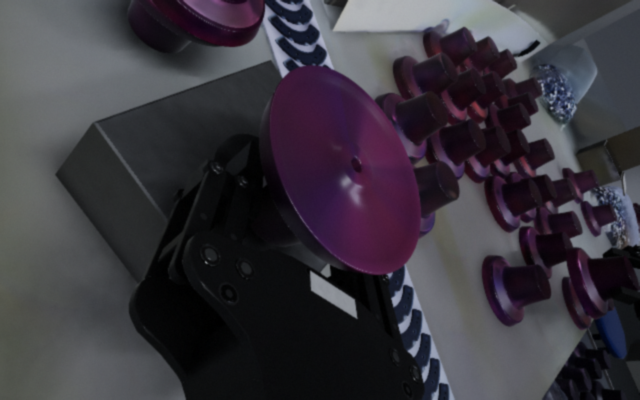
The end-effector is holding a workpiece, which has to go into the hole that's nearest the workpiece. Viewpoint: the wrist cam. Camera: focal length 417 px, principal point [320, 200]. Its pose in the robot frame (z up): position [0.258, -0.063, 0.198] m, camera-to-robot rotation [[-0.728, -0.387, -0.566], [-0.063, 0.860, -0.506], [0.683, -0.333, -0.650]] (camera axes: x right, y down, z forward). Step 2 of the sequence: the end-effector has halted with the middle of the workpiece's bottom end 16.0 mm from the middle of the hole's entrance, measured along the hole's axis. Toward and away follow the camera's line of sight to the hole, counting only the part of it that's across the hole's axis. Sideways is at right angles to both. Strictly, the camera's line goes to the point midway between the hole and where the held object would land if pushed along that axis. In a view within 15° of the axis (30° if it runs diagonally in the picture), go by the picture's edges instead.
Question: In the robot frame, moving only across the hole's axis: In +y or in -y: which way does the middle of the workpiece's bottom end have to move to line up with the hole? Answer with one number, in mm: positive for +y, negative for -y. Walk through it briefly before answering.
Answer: Move down in the image ≈ -14.9 mm, along [-0.74, 0.67, 0.00]
Move away from the camera ≈ 13.8 mm, along [-0.67, -0.74, 0.00]
y: -14.9 × 0.67 + 13.8 × -0.74 = -20.2 mm
Answer: -20.2

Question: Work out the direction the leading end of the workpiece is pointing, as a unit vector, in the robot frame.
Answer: [0.02, 0.00, -1.00]

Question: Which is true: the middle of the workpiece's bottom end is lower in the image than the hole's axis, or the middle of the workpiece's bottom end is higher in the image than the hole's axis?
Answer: Lower

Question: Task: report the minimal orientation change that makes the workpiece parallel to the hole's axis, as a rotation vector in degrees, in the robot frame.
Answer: [0, 1, 0]

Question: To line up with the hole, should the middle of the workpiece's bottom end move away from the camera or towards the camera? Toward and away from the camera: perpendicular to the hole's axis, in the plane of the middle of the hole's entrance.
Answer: Away

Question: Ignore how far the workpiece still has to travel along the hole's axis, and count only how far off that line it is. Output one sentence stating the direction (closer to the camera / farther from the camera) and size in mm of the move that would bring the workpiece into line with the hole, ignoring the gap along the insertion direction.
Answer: Move it 13.8 mm farther from the camera.

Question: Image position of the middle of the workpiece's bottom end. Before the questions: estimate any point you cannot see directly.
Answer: [275, 206]

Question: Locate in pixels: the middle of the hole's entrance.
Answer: [257, 178]

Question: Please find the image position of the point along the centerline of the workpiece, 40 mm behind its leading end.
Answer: [344, 171]

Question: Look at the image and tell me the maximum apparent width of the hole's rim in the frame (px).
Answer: 99 px

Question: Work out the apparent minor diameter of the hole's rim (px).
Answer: 72 px

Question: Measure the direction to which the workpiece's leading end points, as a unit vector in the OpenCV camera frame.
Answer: [-0.70, 0.33, 0.64]

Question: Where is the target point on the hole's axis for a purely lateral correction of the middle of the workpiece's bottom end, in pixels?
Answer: [278, 165]

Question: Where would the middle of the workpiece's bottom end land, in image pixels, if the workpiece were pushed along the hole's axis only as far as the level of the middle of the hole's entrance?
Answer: [254, 217]
